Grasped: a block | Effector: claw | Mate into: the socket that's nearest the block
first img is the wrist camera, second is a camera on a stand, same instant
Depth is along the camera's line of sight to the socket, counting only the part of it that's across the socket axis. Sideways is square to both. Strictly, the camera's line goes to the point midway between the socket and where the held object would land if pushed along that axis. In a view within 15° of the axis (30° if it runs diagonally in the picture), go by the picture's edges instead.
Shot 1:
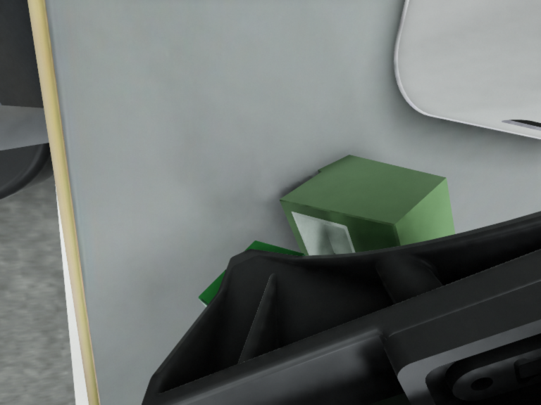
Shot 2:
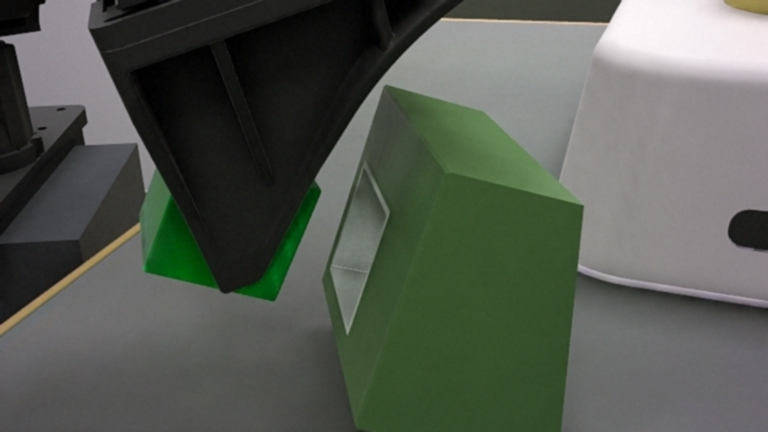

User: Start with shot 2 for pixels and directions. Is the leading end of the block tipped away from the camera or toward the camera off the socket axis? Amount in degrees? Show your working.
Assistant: If it were straight, the block would be seen about 81° from end-on
It's seen about 72° from end-on
Its rear end leans 81 - 72 = 9° toward the camera, so its leading end points away from the camera
Final answer: away, 9°
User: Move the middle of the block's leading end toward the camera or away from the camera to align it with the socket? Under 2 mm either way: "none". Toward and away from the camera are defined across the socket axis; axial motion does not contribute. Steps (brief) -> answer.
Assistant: Shot 2: leading end at (285, 220), socket at (356, 243)
Shot 1: leading end at (295, 274), socket at (328, 251)
Let g be the gap along the axis, d the offset away from shot 2's camera, and s the offset downward in shot 2
s ≈ -2.4 mm
In shot 2 it looks 23.2 mm out along the axis: 0.97 g + 0.26 d = 23.2
In shot 1 it looks -1.8 mm across the axis (down is positive): -0.96 d - 0.29 s = -1.8
Solving: g = 23.2 mm, d = 2.6 mm
Final answer: toward
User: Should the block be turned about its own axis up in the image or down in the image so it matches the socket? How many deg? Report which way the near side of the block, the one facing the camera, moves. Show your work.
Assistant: Across its leading end, its midline runs from (264, 272) to (307, 166)
Matched to the socket, that would run from (263, 271) to (308, 167)
So it's rolled about 2° up in the image
Final answer: down, 2°
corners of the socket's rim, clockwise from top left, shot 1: (294, 214), (344, 228), (366, 293), (316, 268)
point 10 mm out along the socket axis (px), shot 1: (315, 262)
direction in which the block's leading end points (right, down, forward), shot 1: [0.65, -0.61, 0.45]
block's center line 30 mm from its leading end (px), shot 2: (191, 194)
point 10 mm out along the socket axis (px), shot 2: (326, 237)
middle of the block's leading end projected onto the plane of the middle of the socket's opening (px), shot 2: (356, 235)
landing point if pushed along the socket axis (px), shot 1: (327, 247)
